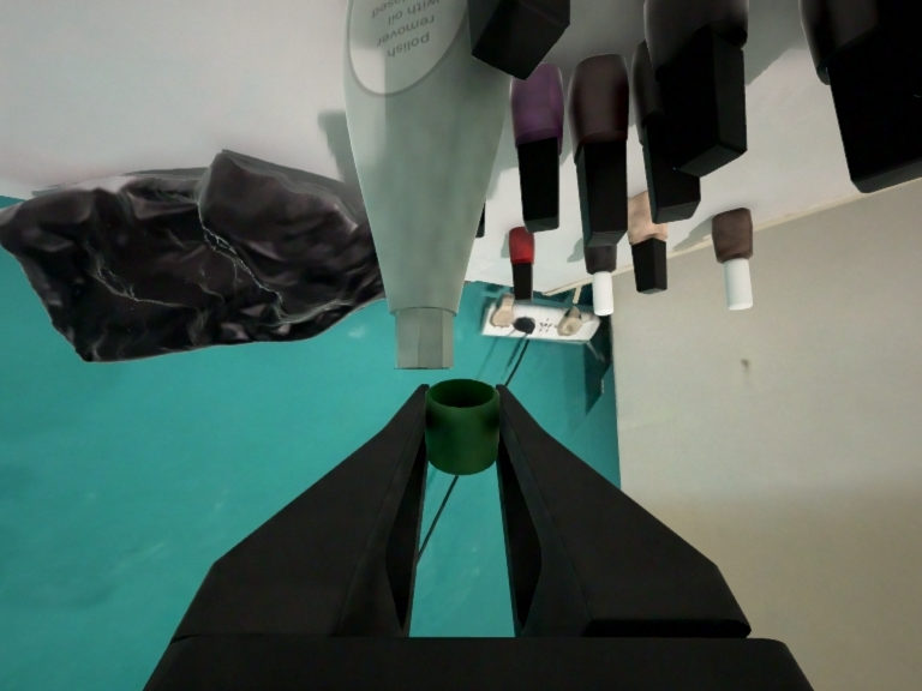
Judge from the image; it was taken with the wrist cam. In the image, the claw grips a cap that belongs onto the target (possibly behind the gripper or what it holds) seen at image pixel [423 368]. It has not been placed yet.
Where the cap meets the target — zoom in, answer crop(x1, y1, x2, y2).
crop(360, 320, 620, 580)
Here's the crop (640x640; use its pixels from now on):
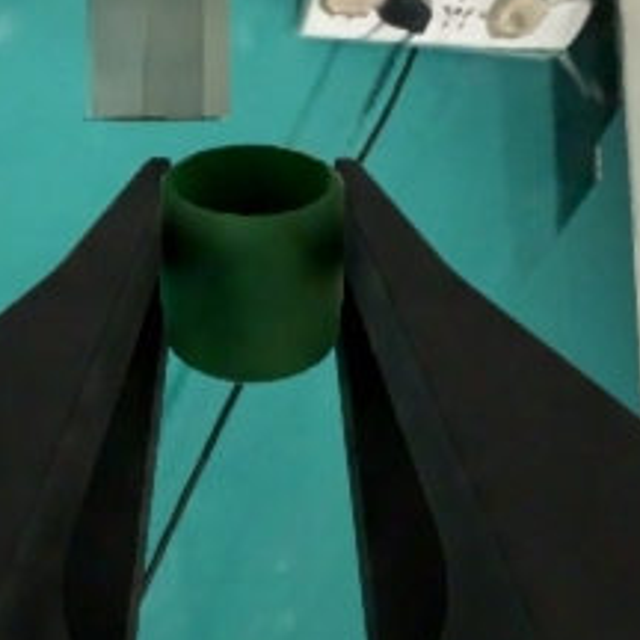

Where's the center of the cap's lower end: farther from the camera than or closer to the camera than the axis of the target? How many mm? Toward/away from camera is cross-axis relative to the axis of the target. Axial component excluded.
Hard to tell from this view: probably between 19.0 mm closer and 2.0 mm farther. I'd look again from closer, or from another side.

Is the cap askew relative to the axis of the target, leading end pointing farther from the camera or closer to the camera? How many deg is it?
closer, 25°
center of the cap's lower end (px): [251, 177]
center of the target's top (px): [157, 119]
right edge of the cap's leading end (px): [344, 174]
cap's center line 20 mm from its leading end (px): [251, 318]
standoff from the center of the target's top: 7.2 mm
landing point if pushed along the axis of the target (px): [251, 117]
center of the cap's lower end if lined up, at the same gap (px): [156, 177]
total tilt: 25°
